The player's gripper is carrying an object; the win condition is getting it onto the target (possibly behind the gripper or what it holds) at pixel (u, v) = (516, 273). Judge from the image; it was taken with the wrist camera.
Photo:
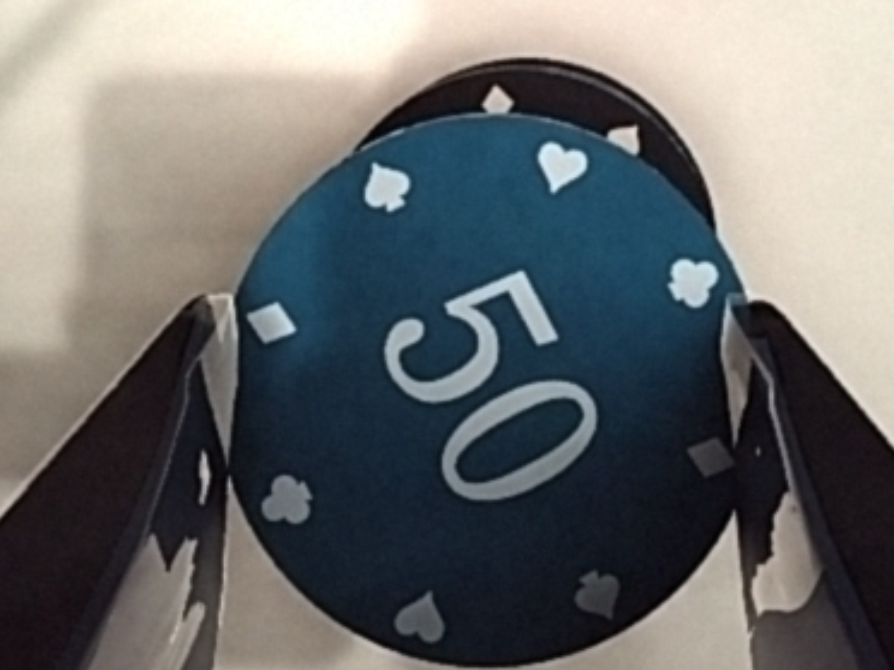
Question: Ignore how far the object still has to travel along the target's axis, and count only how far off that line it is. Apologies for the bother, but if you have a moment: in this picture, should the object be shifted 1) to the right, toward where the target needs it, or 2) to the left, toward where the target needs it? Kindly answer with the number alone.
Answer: 1

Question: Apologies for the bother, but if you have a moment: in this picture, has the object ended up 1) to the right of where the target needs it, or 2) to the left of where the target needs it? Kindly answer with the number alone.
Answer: 2

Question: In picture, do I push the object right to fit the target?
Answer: Yes

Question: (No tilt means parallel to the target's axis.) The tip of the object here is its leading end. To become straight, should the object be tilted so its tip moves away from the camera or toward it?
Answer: It should be tilted so its tip moves toward the camera.

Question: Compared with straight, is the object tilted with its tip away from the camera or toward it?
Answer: It's tilted with its tip away from the camera.

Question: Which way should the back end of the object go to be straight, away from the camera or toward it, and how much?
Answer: Away from the camera, 5.8 degrees.
